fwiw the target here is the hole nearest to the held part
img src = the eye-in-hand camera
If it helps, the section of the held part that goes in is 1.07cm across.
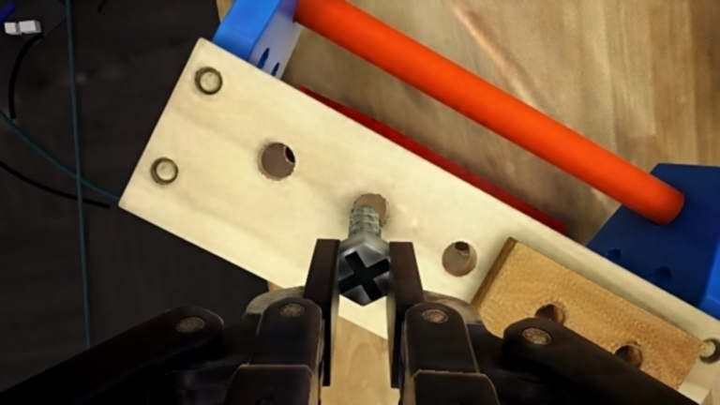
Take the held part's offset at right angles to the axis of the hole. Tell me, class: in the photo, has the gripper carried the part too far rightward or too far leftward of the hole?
It has carried it too far leftward.
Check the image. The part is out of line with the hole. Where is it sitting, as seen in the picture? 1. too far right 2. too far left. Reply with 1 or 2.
2
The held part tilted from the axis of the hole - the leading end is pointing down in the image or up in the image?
up
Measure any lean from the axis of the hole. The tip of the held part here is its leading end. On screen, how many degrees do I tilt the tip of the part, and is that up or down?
11°, down
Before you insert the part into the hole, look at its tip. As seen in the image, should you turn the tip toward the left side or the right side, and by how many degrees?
The left side, 4 degrees
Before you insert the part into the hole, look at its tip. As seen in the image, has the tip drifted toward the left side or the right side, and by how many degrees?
The right side, 4 degrees
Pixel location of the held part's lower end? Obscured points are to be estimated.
[365, 213]
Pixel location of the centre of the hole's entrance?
[370, 211]
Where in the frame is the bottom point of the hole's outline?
[370, 229]
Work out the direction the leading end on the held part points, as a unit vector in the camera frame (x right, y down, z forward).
[0.02, -0.32, 0.95]
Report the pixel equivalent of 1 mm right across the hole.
2.6
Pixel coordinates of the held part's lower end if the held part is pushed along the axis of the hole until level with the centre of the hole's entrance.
[364, 211]
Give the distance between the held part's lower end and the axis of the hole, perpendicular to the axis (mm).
2.4 mm
